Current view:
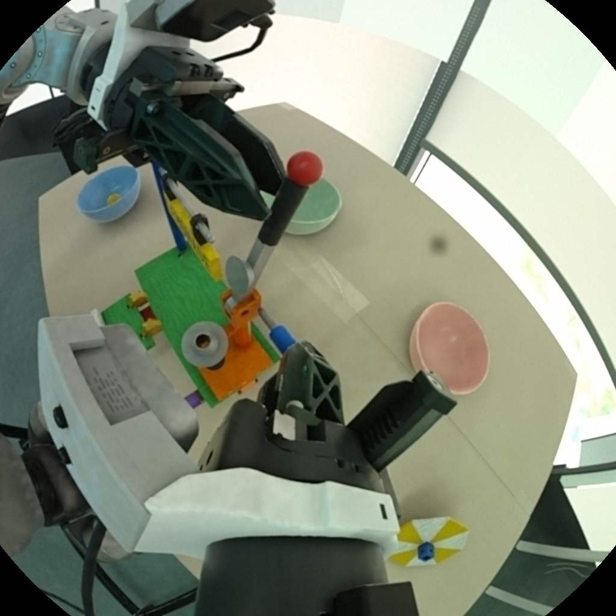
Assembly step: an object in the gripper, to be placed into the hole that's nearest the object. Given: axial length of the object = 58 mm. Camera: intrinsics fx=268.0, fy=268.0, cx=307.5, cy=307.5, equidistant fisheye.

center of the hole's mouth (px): (244, 313)
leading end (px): (259, 309)
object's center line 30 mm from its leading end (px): (281, 338)
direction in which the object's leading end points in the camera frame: [-0.56, -0.60, 0.56]
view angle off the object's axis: 49.2°
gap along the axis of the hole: 2.7 mm
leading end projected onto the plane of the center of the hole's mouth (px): (257, 306)
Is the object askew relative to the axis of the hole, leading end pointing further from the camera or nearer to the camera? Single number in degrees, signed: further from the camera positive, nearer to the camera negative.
20.8
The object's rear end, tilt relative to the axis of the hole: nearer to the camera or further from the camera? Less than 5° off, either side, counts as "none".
nearer
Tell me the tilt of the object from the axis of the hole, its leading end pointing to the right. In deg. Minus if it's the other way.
1.2
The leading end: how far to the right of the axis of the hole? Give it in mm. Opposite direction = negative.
10.0
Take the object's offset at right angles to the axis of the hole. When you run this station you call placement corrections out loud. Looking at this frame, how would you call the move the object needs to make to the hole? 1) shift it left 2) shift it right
1
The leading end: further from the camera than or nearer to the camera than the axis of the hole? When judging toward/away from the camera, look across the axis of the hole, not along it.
further
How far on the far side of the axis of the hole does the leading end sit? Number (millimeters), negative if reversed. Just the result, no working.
4.4
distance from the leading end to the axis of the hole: 10.9 mm
